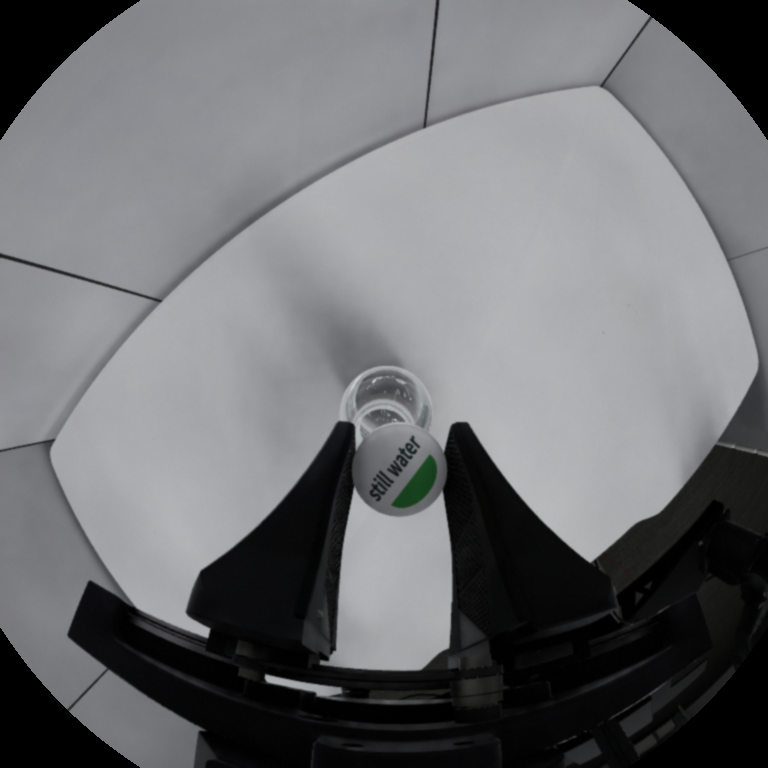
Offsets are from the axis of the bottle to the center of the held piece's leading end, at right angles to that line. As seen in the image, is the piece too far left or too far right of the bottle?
Too far right
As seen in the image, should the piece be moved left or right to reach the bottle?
Left
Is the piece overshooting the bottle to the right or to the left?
right
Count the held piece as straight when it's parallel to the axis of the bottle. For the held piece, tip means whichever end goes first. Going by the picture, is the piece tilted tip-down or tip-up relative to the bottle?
tip-down
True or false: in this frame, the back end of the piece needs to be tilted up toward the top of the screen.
False
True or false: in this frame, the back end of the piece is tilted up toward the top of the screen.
True
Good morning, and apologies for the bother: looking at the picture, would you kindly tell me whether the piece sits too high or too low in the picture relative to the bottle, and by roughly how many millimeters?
Too low, by 7.8 mm
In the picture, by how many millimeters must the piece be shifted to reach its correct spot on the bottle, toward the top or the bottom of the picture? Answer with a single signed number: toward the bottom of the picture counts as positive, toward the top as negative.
-7.8 mm
